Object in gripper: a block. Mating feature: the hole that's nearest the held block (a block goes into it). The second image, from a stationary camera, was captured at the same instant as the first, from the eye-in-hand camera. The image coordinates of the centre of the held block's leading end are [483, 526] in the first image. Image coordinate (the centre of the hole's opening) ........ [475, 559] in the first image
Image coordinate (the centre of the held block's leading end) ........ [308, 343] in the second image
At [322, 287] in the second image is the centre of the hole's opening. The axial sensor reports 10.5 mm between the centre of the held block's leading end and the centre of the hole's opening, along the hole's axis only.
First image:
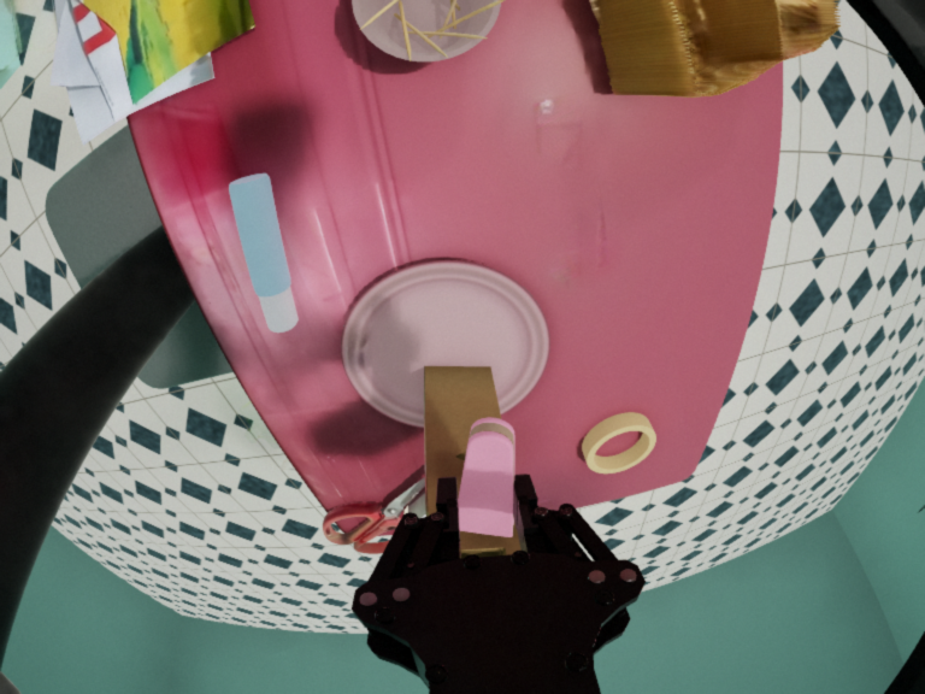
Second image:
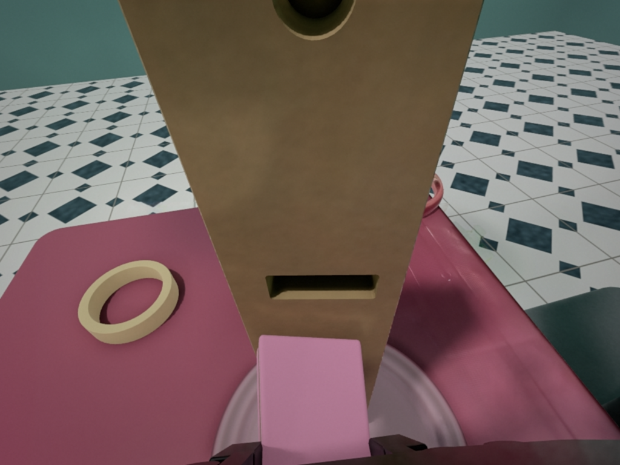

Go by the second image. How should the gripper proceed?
Tilt the block's rear end 4 degrees left and 2 degrees away from the camera, pivoting on its leading end. Turn it 14 degrees counterclockwise, as seen from its rear end. Move the block 3.9 mm right and 14.1 mm towards the camera. Then push it straight in.
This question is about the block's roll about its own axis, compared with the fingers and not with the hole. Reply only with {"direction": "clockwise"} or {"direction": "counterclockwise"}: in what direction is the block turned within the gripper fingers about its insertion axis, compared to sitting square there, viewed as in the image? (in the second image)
{"direction": "clockwise"}
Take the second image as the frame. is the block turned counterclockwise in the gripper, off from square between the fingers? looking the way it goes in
no
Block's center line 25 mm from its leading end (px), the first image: [486, 503]
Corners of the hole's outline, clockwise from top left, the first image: [443, 550], [505, 547], [508, 567], [444, 571]
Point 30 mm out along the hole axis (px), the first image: [482, 533]
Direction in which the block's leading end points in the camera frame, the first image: [-0.01, 0.78, 0.62]
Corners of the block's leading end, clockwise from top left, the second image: [260, 332], [360, 338], [351, 354], [257, 348]
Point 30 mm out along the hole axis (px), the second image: [322, 398]
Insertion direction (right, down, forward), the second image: [0.02, -0.69, 0.72]
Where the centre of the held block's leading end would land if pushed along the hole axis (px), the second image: [309, 312]
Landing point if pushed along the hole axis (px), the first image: [481, 535]
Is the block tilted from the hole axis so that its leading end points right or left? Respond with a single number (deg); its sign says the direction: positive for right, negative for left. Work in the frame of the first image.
+3
